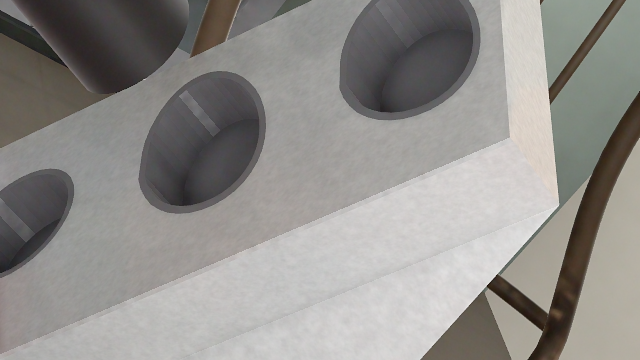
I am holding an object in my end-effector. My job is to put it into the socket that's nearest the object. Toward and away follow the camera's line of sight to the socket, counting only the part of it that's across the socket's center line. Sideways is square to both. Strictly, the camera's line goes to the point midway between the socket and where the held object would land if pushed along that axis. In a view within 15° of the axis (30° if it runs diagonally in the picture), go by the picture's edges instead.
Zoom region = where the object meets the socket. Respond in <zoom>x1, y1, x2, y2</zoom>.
<zoom>30, 0, 330, 300</zoom>
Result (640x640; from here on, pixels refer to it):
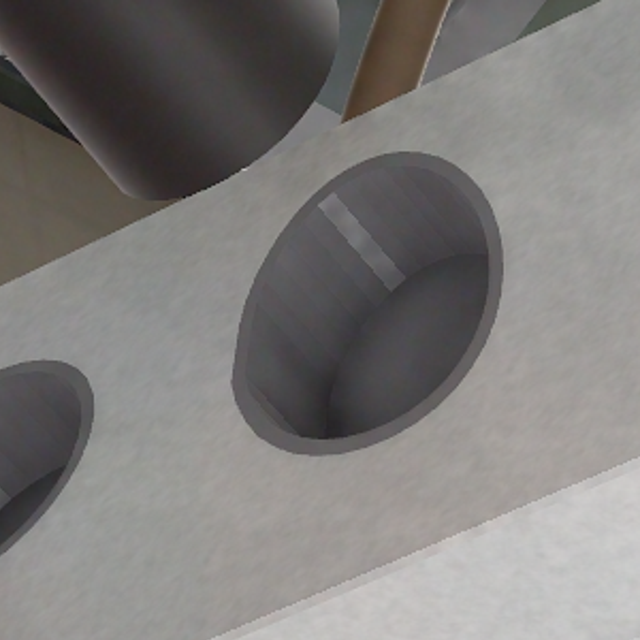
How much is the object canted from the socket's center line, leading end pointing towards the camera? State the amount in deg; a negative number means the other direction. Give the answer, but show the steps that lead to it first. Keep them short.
If it were straight, the object would be seen about 62° from end-on
It's seen about 69° from end-on
Its rear end leans 69 - 62 = 7° away from the camera, so its leading end points towards the camera
Answer: 7
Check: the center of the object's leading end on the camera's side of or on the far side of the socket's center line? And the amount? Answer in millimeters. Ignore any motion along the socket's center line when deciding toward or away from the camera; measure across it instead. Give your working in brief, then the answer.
Leading end at [231, 83], socket at [368, 297]
Gap along the axis ≈ 25.5 mm
Pushed straight in, it lands at [363, 240]
Its miss has a component of 45.7 px away from the camera
Scale that way ≈ 4.71 px/mm
Offset = 45.7 / 4.71 = 9.7 mm
Answer: 9.7 mm to the far side
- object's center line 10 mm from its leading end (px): [174, 15]
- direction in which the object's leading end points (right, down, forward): [0.56, 0.69, 0.46]
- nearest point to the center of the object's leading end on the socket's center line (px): [233, 139]
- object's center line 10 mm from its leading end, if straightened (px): [176, 19]
